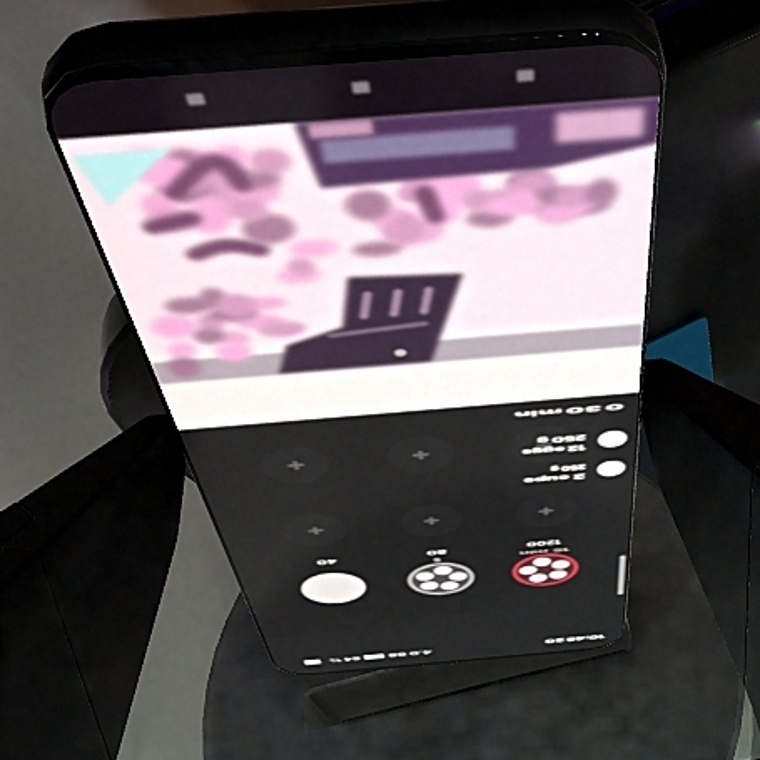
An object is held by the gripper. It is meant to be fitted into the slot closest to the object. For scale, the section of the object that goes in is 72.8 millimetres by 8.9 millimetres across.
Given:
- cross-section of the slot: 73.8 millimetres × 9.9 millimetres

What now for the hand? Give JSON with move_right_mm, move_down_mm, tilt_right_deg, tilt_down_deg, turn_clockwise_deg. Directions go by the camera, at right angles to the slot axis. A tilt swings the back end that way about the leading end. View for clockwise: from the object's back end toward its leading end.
{"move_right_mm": 0.0, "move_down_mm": -0.1, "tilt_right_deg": -10, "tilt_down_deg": 3, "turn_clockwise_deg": -5}
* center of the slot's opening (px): (465, 669)
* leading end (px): (450, 647)
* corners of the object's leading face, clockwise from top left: (297, 642), (600, 615), (605, 652), (296, 679)
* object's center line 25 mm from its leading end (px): (441, 592)
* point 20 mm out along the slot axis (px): (442, 634)
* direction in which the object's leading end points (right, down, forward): [0.02, 0.66, 0.75]
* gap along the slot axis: 13.4 mm
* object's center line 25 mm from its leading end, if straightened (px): (419, 598)
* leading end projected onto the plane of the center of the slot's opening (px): (465, 670)
